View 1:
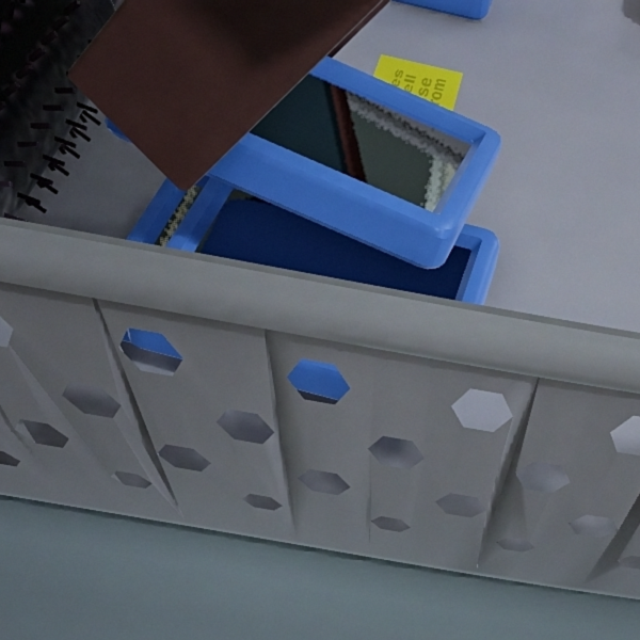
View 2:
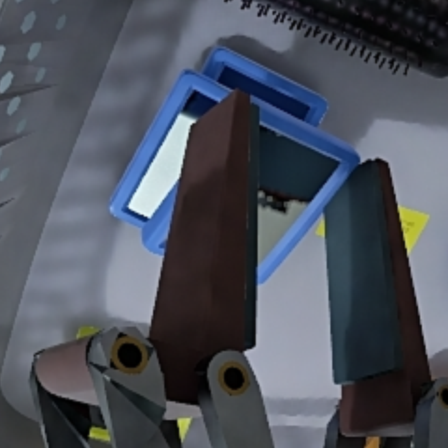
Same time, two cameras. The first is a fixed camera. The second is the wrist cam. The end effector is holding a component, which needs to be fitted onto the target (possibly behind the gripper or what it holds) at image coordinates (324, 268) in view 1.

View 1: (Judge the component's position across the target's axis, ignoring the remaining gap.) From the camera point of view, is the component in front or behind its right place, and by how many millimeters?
Behind, 11 mm
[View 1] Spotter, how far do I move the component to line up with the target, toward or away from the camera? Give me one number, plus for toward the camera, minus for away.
+11 mm
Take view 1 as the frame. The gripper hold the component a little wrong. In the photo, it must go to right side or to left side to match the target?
Right side
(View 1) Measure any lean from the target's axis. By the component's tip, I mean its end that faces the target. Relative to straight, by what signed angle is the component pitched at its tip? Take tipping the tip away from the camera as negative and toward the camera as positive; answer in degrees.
+9°
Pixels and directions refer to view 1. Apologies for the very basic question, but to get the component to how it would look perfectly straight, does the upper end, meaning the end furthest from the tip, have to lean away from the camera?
No
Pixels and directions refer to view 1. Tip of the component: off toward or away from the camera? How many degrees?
Toward, 9°
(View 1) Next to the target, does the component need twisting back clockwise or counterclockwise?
counterclockwise
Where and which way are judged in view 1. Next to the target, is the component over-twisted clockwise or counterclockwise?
clockwise
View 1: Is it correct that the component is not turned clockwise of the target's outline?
No
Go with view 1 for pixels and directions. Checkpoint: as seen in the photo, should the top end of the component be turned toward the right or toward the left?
left
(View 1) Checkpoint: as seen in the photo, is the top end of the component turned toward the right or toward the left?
right
